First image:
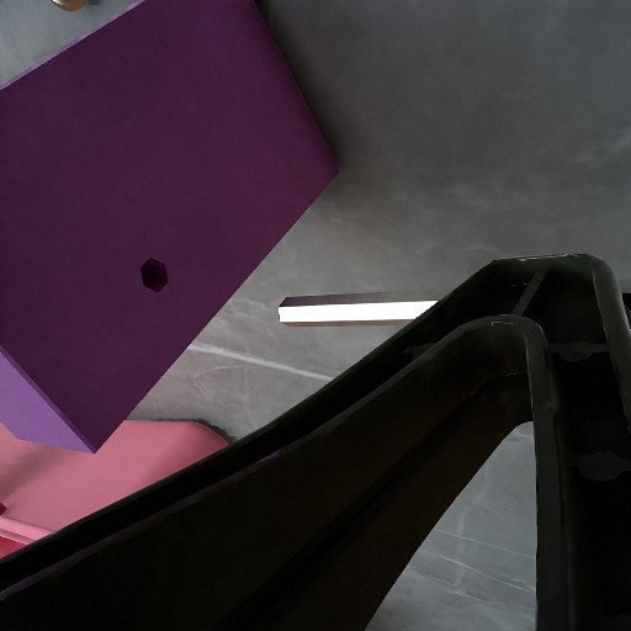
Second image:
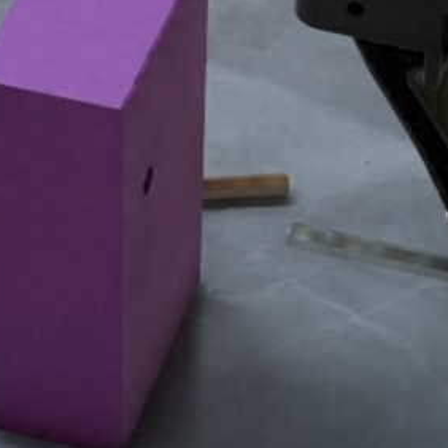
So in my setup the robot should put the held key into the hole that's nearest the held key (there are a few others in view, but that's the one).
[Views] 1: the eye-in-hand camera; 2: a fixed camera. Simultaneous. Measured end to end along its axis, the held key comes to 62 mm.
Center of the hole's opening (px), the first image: x=154, y=274
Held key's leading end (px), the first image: x=285, y=312
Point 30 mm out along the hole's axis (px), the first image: x=278, y=261
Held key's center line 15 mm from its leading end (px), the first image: x=366, y=310
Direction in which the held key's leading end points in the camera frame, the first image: [-0.75, 0.01, 0.66]
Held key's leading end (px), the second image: x=288, y=234
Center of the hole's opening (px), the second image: x=147, y=181
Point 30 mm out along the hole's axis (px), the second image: x=311, y=217
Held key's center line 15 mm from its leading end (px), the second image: x=372, y=253
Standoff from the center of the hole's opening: 28.0 mm
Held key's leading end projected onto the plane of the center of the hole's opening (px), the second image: x=134, y=199
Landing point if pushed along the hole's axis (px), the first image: x=171, y=316

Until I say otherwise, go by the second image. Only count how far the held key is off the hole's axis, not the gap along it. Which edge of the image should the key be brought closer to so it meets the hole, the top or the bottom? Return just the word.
top

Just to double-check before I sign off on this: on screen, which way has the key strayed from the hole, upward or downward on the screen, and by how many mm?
Downward, 3.7 mm

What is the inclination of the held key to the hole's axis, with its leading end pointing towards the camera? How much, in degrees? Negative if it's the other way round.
-1

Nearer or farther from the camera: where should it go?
farther

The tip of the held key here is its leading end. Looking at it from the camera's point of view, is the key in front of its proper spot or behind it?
front

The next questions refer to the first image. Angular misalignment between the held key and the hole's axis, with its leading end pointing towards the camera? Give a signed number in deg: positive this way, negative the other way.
0

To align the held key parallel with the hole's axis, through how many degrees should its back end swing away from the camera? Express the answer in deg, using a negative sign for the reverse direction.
0
